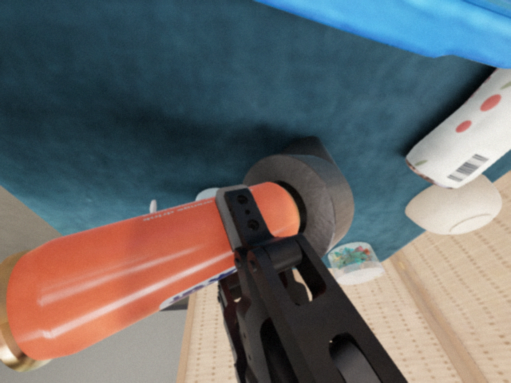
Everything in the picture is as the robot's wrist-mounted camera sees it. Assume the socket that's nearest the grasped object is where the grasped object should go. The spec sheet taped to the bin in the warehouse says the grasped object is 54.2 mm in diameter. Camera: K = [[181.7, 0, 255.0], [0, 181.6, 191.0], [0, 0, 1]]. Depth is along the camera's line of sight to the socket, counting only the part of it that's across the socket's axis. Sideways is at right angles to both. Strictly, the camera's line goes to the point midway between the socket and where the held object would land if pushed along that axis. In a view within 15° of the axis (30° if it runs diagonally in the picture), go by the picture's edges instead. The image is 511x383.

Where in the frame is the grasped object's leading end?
(280, 211)
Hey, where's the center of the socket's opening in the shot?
(277, 212)
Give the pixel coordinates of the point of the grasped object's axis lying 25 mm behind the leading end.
(256, 220)
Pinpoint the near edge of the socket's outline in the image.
(304, 202)
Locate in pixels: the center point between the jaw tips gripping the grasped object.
(225, 216)
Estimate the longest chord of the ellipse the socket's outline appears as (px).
66
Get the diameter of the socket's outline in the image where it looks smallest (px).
51
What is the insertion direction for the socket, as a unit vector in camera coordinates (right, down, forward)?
[0.68, -0.13, 0.72]
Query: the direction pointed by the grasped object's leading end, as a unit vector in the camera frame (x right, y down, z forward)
[0.84, -0.24, 0.49]
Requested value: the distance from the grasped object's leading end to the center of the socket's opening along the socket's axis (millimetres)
7
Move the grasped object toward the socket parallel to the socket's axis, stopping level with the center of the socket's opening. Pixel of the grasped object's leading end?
(285, 209)
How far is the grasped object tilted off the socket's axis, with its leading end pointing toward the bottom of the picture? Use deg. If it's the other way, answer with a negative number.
-1
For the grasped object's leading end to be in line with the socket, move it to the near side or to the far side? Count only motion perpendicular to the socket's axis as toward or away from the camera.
Far side
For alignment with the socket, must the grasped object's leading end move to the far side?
Yes
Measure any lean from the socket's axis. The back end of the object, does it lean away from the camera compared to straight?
Yes
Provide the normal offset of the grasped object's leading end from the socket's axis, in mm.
9
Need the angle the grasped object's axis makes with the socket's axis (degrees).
17
